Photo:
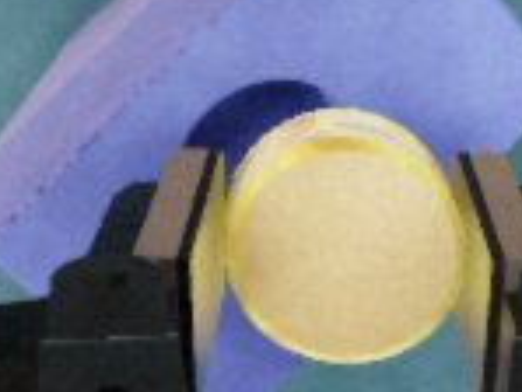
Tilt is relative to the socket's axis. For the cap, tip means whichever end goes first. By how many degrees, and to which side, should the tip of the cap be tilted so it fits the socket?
21° to the left
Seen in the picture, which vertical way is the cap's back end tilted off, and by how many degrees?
Up, 6°
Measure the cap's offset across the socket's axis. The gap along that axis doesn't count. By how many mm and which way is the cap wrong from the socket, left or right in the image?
2 mm right
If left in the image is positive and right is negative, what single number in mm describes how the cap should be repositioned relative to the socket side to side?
+2 mm
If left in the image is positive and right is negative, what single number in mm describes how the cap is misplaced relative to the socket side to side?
-2 mm
